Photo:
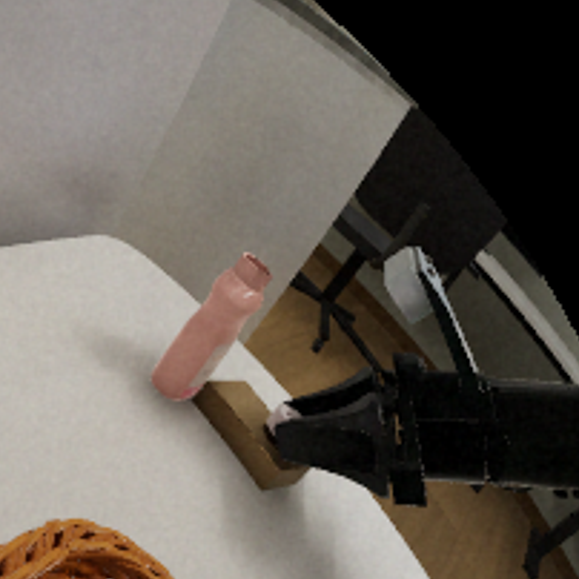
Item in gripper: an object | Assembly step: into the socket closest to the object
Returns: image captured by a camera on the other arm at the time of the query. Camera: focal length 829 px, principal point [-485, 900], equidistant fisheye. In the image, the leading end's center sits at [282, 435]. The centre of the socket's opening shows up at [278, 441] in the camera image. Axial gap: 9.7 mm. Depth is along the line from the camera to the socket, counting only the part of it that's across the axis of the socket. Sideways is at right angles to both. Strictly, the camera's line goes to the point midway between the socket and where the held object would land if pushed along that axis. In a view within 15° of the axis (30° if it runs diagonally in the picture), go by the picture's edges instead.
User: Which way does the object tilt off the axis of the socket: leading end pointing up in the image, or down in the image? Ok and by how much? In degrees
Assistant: down, 1°
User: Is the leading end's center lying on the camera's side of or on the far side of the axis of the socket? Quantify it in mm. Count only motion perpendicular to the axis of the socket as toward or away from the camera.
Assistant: Can't tell exactly from this view: probably between 22.0 mm to the camera's side and 0.0 mm. A closer look or another angle would help.
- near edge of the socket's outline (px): [273, 446]
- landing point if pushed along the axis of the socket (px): [273, 444]
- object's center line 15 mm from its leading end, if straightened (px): [295, 420]
